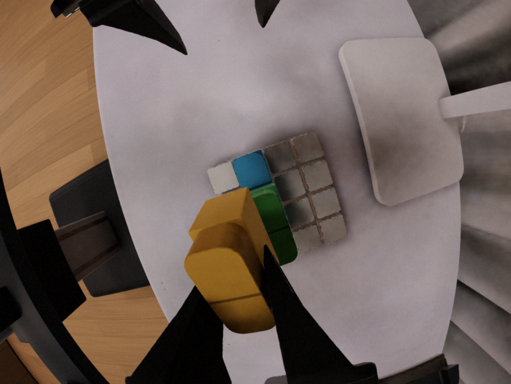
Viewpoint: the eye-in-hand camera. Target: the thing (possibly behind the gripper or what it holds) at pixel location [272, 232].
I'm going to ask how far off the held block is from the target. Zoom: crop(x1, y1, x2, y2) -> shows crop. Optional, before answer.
crop(160, 130, 340, 310)
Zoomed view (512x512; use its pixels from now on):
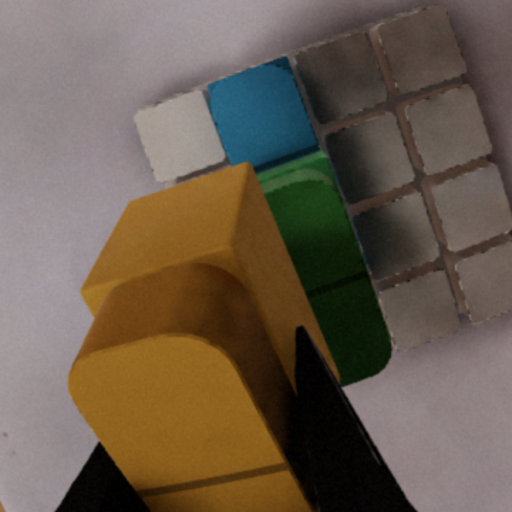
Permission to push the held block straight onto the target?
No. Tilt the held block's back end 2.9° right and 14.6° to the near side, pivoting on its leading end. Move the held block 20 mm right and 6 mm to the far side. Then slide it straight on.
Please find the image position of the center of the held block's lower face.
(239, 296)
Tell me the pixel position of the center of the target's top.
(318, 290)
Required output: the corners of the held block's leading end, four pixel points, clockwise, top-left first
(126, 201), (250, 159), (340, 376), (231, 404)
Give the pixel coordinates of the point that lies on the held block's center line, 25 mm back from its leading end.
(228, 362)
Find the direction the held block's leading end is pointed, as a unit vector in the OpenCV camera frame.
[0.05, -0.38, 0.92]
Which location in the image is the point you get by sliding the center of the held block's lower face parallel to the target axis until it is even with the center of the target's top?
(244, 269)
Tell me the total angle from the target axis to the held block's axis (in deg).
14.8
